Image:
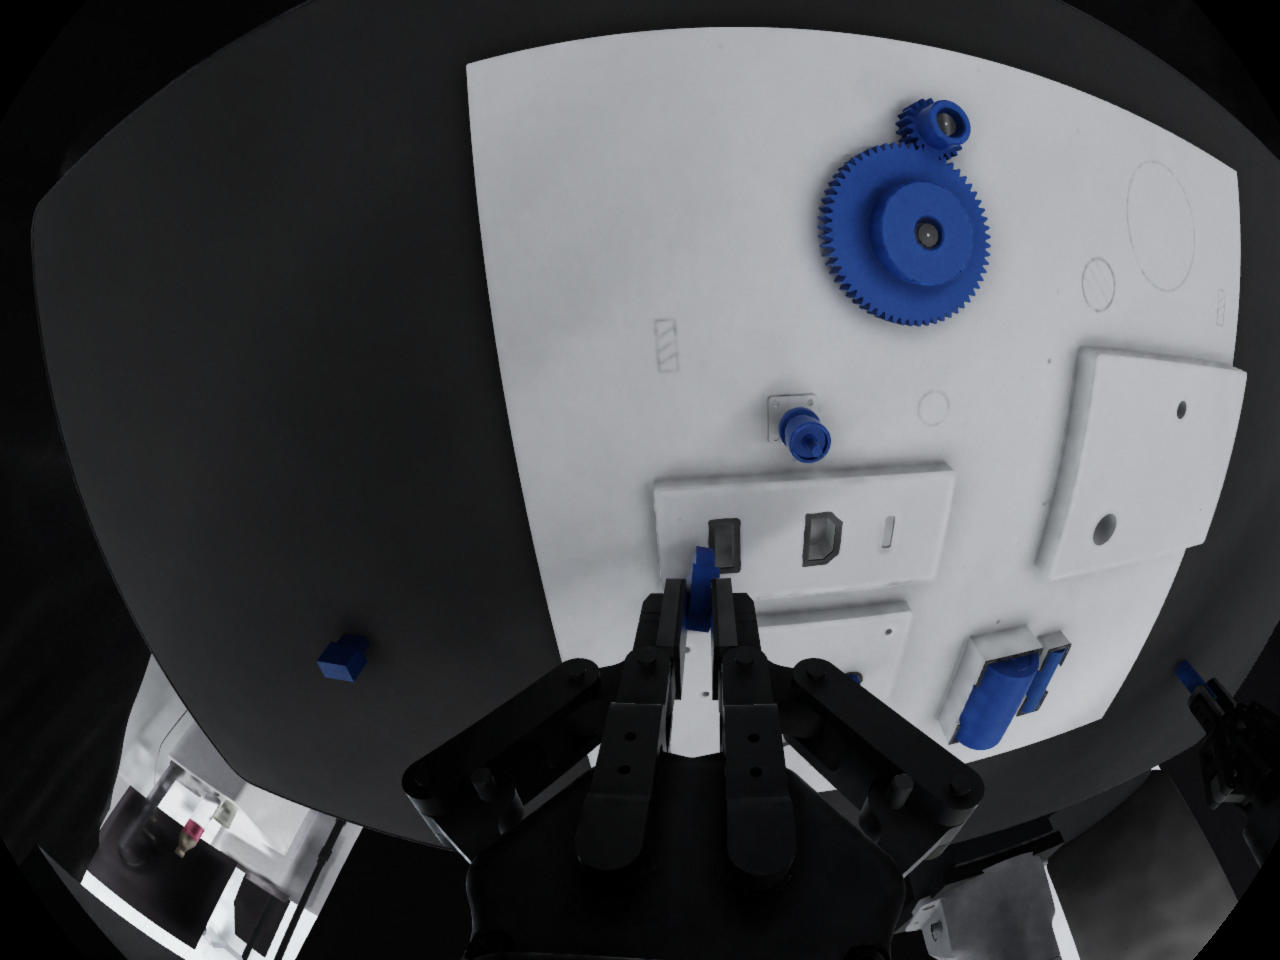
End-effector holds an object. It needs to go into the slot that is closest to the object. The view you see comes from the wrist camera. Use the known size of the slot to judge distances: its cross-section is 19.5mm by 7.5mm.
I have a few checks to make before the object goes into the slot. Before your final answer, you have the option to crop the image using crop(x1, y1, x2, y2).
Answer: crop(600, 500, 760, 660)
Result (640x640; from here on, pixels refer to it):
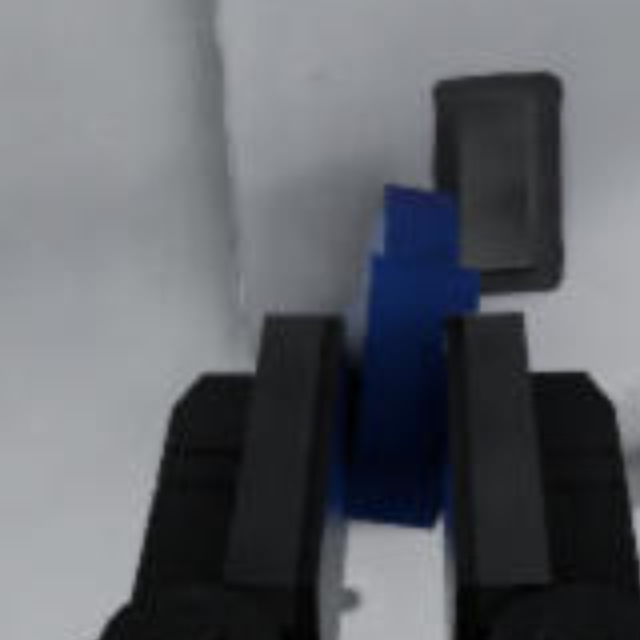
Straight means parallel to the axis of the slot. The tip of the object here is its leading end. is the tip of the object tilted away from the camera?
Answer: no
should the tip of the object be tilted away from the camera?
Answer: yes
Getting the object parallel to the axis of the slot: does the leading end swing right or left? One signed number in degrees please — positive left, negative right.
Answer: 4
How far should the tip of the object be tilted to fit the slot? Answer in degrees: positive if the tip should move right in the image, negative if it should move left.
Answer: -4°
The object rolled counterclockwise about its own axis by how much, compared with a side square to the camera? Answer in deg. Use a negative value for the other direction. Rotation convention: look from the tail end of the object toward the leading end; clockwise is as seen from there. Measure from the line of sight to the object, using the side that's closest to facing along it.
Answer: -12
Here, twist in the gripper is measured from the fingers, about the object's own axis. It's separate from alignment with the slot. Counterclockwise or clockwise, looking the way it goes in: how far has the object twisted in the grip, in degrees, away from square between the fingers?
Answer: clockwise, 13 degrees
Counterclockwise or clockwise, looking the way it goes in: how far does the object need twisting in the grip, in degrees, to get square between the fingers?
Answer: counterclockwise, 13 degrees
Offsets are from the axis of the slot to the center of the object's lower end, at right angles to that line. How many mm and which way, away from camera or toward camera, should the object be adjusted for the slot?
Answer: 2.9 mm toward the camera.
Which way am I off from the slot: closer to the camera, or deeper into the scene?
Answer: Deeper into the scene.
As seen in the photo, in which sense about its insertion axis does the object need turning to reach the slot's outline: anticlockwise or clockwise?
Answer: anticlockwise
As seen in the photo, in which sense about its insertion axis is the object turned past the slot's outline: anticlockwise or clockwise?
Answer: clockwise
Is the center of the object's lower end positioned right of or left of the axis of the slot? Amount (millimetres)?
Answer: Left, 9.8 mm
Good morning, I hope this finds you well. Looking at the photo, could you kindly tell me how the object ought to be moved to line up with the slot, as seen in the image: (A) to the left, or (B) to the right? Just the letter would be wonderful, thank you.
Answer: B
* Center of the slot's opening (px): (498, 188)
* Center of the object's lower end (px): (399, 256)
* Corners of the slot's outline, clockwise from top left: (456, 99), (538, 94), (539, 272), (460, 277)
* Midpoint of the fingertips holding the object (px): (394, 450)
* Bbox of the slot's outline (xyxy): [456, 94, 539, 277]
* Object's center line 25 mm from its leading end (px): (395, 479)
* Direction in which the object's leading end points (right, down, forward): [0.09, -0.63, 0.77]
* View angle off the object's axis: 48°
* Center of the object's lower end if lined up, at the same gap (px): (503, 217)
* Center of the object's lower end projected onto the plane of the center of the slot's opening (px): (397, 227)
